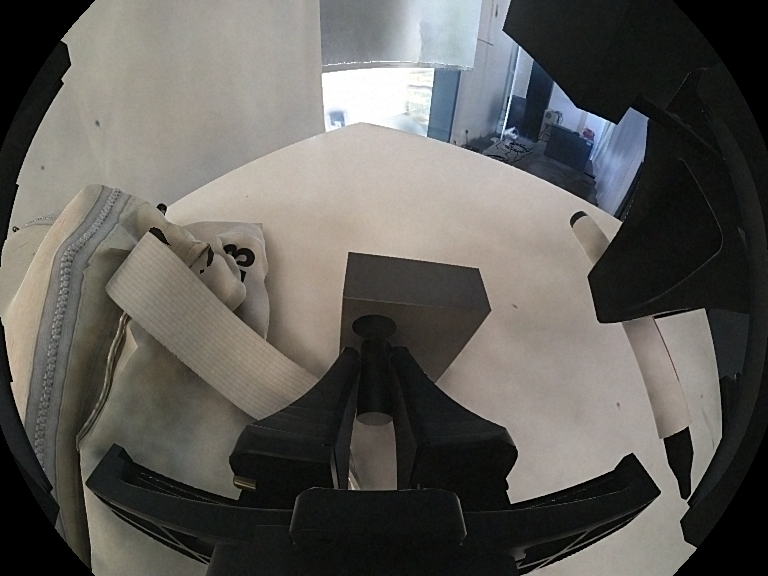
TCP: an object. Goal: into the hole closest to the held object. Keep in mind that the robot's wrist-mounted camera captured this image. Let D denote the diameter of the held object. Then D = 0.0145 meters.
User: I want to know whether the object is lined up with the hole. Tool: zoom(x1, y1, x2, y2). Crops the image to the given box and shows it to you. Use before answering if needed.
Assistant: zoom(270, 280, 460, 470)
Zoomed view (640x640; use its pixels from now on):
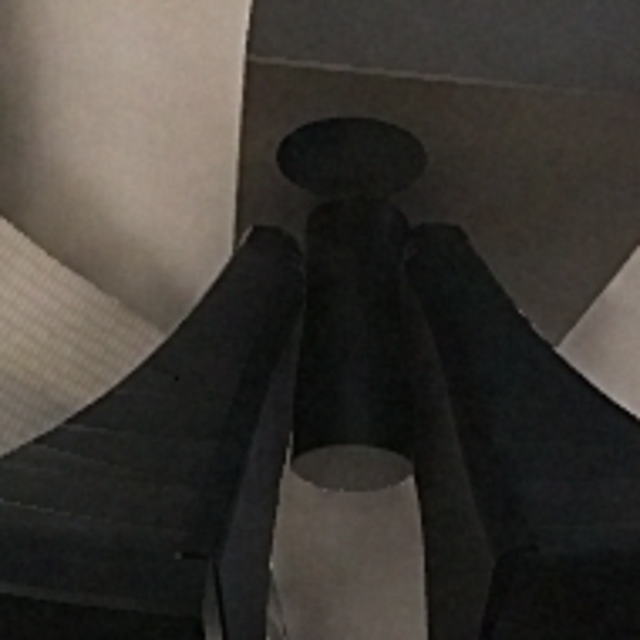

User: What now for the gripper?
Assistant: Tilt the object's rear end 8.7° further from the camera, pivoting on its leading end. Shift the object 11 mm nearer to the camera. Then slide it straight in.
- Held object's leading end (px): (357, 228)
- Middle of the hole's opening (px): (351, 161)
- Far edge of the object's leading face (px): (356, 260)
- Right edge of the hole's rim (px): (427, 162)
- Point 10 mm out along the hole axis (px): (349, 229)
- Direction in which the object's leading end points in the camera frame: [0.00, -0.64, 0.77]
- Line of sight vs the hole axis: 56.6°
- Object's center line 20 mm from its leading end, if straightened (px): (354, 366)
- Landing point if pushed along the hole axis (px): (357, 206)
